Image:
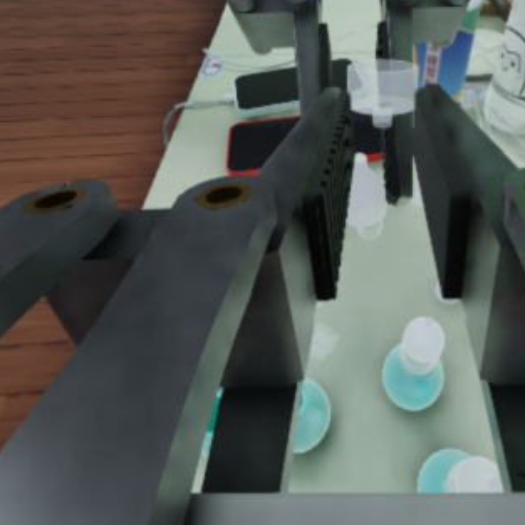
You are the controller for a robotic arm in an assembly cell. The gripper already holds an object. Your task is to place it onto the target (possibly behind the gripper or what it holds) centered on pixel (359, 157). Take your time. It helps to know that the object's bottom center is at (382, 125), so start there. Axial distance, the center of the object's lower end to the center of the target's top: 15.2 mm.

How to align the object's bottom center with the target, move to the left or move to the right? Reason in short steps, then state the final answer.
Bottom at (382, 125), target at (359, 157)
Gap along the axis ≈ 15.2 mm
Pushed straight on, it lands at (381, 161)
Its miss has a component of 21.8 px to the right
Scale that way ≈ 3.06 px/mm
Offset = 21.8 / 3.06 = 7.1 mm
Answer: left

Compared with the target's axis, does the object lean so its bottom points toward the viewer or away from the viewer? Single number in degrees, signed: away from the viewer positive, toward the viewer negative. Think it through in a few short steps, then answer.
If it were straight, the object would be seen about 50° from end-on
It's seen about 71° from end-on
Its back end leans 71 - 50 = 21° away from the viewer, so its bottom points toward the viewer
Answer: -21

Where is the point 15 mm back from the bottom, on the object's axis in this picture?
(382, 72)

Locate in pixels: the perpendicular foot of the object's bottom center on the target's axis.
(358, 121)

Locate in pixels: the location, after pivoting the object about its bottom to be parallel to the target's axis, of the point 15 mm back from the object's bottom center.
(383, 80)

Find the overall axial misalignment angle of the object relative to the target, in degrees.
21°
